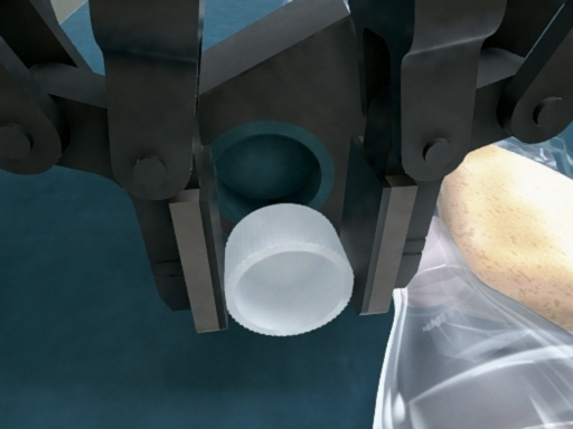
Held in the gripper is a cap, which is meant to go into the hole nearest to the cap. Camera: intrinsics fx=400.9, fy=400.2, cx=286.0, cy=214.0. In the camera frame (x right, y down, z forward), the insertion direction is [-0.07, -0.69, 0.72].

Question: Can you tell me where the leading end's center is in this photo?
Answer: (281, 247)

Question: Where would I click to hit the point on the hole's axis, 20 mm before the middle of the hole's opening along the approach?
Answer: (269, 226)

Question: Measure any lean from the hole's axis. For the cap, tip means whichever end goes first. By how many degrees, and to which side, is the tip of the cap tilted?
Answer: 4° to the left

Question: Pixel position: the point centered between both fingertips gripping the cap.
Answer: (288, 276)

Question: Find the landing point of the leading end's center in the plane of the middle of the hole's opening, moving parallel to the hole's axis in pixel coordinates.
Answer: (277, 191)

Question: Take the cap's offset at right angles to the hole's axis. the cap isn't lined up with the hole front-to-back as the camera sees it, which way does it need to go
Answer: forward, toward the camera

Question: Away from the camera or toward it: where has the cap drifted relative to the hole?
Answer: Away from it

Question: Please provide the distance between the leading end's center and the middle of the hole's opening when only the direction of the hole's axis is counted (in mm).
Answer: 23.7 mm

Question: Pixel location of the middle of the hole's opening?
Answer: (267, 180)

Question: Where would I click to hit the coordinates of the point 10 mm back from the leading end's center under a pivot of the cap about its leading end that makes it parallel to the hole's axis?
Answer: (283, 276)

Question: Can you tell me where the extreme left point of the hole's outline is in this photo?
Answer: (212, 183)

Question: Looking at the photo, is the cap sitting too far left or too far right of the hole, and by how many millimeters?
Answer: Too far right, 2.9 mm

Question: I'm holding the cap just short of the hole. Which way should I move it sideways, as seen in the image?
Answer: Left.

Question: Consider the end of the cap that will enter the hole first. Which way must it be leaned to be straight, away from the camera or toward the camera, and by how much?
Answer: Toward the camera, 9°
